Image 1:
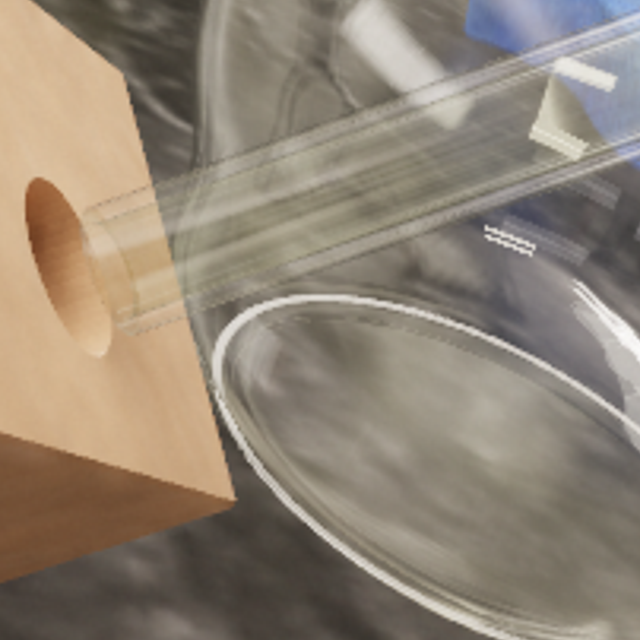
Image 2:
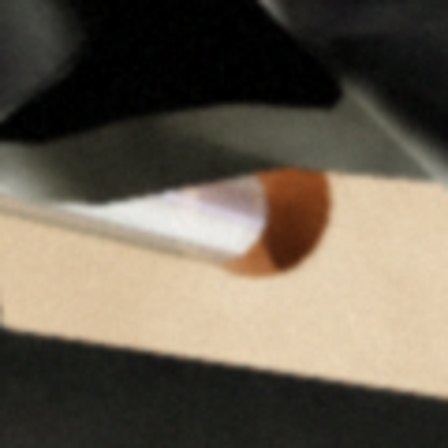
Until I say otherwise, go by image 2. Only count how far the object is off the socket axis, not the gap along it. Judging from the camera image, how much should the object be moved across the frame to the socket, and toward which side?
4 mm toward the right

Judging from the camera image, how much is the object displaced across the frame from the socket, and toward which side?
4 mm toward the left

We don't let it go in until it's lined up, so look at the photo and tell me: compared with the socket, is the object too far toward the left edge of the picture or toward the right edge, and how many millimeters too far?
Toward the left edge, 4 mm
